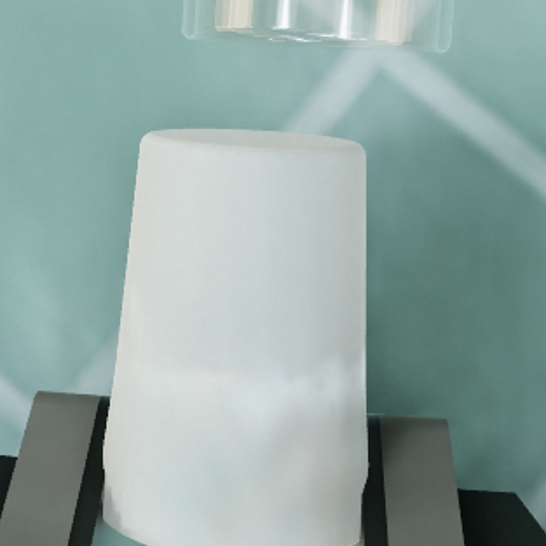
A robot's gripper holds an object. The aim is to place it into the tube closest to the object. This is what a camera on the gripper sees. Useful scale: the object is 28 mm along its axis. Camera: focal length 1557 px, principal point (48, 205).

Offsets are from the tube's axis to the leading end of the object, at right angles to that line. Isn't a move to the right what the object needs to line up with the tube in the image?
Yes

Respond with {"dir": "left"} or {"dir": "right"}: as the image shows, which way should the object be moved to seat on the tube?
{"dir": "right"}

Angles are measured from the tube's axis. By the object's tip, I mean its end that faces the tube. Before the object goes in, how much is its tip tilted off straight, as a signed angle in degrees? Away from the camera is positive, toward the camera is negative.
-2°
